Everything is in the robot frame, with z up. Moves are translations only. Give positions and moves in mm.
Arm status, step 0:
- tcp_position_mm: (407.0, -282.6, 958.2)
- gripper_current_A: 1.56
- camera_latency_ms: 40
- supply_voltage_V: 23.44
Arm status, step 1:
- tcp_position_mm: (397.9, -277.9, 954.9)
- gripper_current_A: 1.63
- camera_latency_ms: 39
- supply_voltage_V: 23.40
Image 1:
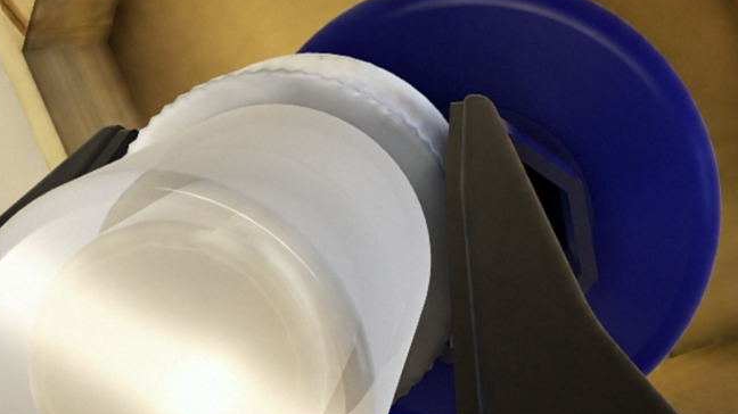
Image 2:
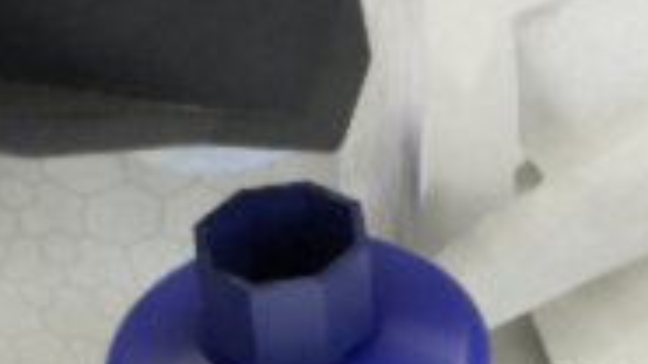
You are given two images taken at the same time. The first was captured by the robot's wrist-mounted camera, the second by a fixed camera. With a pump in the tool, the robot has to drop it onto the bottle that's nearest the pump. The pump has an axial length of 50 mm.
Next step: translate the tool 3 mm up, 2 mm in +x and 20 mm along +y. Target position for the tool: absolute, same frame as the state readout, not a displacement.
(399.9, -257.9, 957.9)
